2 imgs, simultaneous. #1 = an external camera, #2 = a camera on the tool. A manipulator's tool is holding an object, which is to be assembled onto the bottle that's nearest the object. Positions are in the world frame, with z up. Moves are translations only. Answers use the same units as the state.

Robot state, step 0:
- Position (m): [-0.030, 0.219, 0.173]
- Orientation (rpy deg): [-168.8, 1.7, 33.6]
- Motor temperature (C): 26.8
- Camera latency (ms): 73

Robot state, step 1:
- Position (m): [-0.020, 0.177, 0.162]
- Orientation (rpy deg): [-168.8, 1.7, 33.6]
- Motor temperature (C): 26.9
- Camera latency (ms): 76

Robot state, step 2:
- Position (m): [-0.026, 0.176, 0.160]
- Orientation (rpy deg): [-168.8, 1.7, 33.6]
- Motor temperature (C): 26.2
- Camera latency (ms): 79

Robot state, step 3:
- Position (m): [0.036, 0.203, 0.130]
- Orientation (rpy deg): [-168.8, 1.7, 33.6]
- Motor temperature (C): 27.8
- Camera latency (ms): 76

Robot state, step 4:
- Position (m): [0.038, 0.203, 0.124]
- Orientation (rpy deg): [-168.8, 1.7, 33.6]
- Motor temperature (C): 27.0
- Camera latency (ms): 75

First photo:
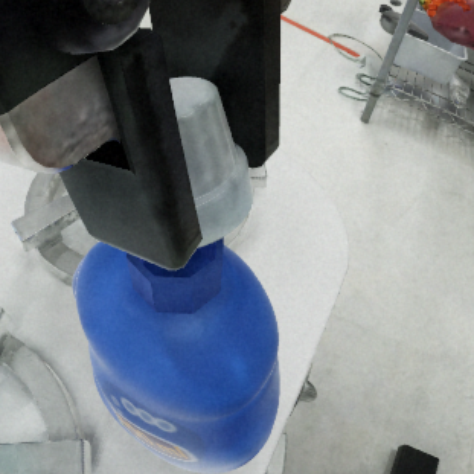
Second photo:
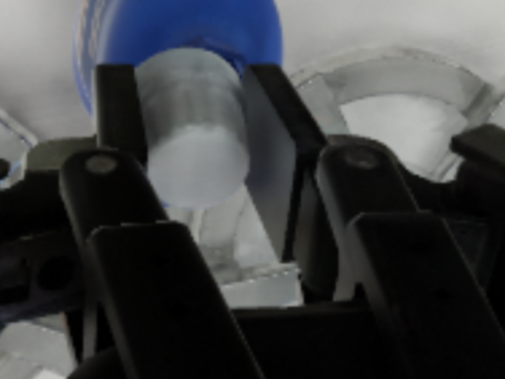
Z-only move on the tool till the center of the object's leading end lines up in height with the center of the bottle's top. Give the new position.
[0.038, 0.203, 0.120]

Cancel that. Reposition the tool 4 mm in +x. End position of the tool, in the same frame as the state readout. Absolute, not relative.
[0.042, 0.203, 0.124]

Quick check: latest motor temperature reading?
27.0 C

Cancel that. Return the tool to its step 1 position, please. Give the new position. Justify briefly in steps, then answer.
Now at [0.038, 0.203, 0.124]
Move by [-0.058, -0.026, 0.038]
x: 0.038 - 0.058 = -0.020
y: 0.203 - 0.026 = 0.177
z: 0.124 + 0.038 = 0.162
Answer: [-0.020, 0.177, 0.162]
